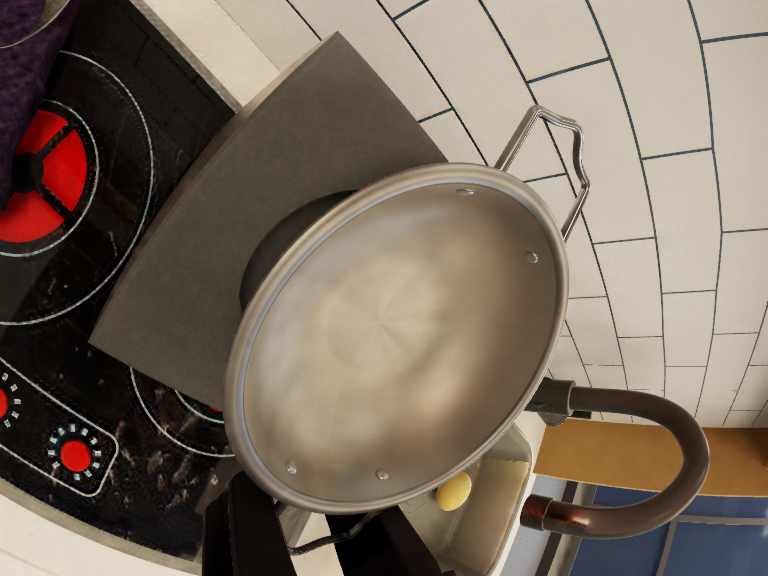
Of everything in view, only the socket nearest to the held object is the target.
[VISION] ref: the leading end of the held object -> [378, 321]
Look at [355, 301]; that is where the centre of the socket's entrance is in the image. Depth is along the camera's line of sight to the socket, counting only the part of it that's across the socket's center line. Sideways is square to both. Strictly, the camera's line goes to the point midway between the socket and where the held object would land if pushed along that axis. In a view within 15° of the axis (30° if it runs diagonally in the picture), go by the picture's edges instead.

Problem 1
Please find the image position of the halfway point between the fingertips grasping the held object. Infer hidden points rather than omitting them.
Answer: [298, 485]
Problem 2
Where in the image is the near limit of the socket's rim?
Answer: [304, 204]
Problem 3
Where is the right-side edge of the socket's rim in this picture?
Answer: [455, 248]
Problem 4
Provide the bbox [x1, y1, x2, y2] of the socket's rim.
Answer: [239, 189, 457, 384]
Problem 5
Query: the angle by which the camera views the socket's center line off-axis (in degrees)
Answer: 37°
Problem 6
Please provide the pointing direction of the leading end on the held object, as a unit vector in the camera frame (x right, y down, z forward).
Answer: [-0.48, -0.38, 0.80]
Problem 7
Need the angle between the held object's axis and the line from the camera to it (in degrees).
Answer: 40°
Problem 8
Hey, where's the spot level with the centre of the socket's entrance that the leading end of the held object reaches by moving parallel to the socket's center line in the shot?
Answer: [362, 292]
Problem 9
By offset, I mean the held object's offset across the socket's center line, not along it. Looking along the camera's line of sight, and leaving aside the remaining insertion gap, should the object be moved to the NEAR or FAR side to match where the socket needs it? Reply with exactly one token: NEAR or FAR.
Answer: FAR
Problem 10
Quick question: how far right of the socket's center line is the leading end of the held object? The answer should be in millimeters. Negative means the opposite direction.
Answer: 3.4
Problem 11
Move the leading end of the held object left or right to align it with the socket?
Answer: Left
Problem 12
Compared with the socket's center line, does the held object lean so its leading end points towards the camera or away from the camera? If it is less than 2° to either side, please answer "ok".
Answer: Away
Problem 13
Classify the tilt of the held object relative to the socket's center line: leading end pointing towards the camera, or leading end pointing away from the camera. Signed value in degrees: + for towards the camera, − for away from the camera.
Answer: -3
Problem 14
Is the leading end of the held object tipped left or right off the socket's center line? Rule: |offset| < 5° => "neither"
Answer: Left
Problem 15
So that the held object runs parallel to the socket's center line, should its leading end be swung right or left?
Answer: Right
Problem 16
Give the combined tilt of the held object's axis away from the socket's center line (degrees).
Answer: 11°
